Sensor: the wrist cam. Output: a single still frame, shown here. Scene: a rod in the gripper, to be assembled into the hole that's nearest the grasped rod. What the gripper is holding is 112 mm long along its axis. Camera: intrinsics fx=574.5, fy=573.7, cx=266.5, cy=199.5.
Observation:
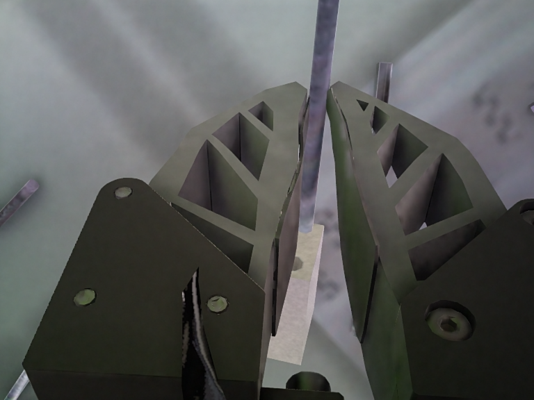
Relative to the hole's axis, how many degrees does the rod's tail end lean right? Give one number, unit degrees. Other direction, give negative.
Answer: 1
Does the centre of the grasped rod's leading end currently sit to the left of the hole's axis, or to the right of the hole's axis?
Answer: Right
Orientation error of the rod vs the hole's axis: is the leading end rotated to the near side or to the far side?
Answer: Near side
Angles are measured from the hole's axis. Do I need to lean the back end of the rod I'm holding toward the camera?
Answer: Yes.
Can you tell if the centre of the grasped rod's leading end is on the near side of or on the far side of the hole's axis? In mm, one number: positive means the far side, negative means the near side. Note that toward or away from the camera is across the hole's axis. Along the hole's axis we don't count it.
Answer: -2.7
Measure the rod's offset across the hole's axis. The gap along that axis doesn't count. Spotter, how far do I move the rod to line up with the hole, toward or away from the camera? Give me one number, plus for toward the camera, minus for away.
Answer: -2.7 mm
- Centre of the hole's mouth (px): (292, 263)
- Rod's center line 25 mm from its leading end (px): (312, 154)
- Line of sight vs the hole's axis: 43 degrees
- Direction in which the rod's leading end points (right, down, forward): [-0.04, 0.79, 0.61]
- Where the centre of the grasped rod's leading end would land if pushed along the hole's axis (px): (300, 270)
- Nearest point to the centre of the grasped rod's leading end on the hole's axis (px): (296, 220)
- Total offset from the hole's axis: 3.7 mm
